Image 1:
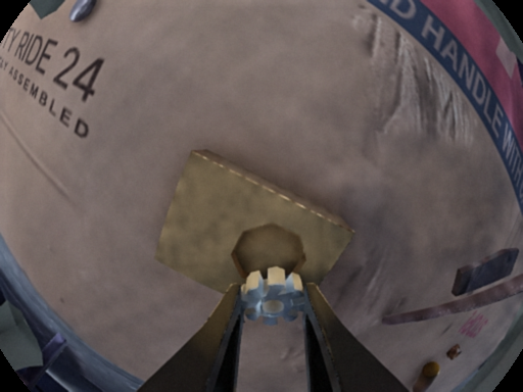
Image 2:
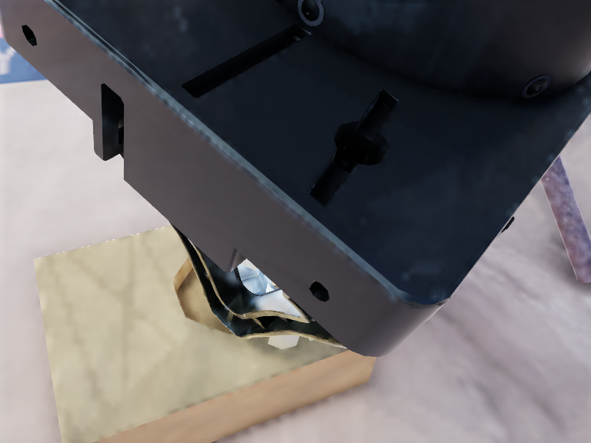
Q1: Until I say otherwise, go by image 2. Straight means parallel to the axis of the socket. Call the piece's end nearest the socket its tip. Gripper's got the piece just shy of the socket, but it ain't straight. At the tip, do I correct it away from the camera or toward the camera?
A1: Toward
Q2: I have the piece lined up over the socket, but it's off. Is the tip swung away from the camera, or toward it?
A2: Away from the camera.
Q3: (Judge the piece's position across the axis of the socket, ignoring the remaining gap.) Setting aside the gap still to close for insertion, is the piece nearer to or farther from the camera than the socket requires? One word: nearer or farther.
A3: nearer
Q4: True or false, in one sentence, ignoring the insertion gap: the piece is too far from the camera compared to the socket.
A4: False, it is not too far from the camera.
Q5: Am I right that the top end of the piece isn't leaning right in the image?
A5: No
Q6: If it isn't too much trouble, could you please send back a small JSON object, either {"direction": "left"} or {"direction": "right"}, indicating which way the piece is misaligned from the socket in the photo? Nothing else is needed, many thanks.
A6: {"direction": "right"}
